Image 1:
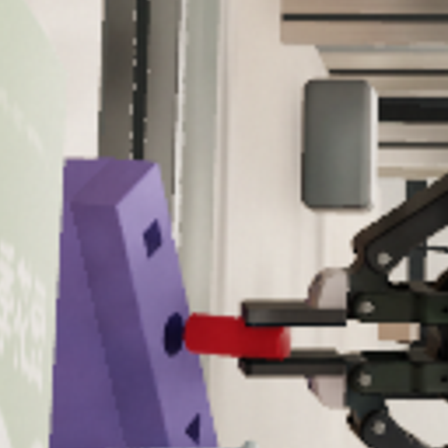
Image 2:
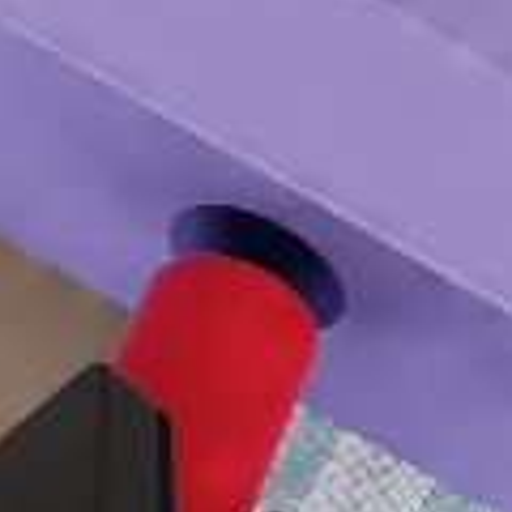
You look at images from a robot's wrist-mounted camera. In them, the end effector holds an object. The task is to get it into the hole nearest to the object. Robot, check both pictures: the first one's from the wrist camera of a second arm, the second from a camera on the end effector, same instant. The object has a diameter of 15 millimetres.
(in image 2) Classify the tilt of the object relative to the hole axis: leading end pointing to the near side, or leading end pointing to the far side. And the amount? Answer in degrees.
7° to the far side

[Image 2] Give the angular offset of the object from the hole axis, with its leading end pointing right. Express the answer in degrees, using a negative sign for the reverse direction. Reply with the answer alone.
-3

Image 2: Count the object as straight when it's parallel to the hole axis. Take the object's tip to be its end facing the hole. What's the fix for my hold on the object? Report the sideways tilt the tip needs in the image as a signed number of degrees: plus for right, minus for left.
3°

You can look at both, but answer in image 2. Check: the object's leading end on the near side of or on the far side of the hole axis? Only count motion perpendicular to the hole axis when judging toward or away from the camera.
Near side

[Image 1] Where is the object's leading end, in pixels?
[189, 332]

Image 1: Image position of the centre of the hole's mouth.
[174, 334]

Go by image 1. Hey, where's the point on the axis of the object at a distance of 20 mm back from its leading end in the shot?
[238, 337]

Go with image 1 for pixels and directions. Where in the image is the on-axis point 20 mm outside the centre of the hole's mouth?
[219, 340]

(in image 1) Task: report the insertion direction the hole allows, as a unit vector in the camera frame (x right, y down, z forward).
[-0.90, 0.00, 0.44]

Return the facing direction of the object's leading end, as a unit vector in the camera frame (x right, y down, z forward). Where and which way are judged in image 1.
[-0.95, 0.00, 0.32]

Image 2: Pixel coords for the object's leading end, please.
[235, 309]

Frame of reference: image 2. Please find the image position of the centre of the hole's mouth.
[256, 270]

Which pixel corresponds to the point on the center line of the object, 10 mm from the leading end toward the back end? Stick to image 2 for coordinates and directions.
[193, 403]

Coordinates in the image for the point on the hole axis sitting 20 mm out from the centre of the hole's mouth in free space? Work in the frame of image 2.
[154, 461]

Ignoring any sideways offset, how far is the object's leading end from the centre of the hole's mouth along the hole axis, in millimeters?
5.6 mm

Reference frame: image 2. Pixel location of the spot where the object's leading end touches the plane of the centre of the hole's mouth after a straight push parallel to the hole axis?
[263, 257]

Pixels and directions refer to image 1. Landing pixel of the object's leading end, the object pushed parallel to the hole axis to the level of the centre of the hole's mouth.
[177, 331]
